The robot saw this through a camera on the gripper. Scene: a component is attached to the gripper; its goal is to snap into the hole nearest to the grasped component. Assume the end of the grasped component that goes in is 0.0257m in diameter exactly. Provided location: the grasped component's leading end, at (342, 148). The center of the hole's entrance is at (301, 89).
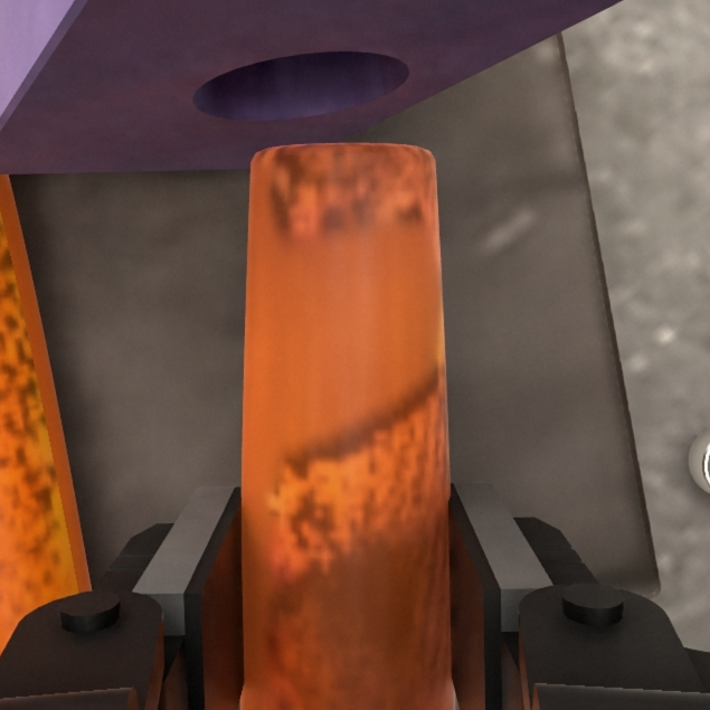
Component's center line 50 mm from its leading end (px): (346, 544)
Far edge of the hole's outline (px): (307, 116)
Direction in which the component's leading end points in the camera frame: [-0.01, -1.00, -0.08]
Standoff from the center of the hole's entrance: 8.8 mm
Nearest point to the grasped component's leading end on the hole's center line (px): (311, 157)
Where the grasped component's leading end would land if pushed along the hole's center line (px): (332, 79)
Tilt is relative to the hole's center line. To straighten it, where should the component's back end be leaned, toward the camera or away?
It should be leaned toward the camera.
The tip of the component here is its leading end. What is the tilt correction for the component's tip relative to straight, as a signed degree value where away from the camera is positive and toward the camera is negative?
+8°
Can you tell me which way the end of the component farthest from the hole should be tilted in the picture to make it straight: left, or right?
Right
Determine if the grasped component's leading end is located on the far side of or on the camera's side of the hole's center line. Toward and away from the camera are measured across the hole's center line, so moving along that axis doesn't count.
Camera's side
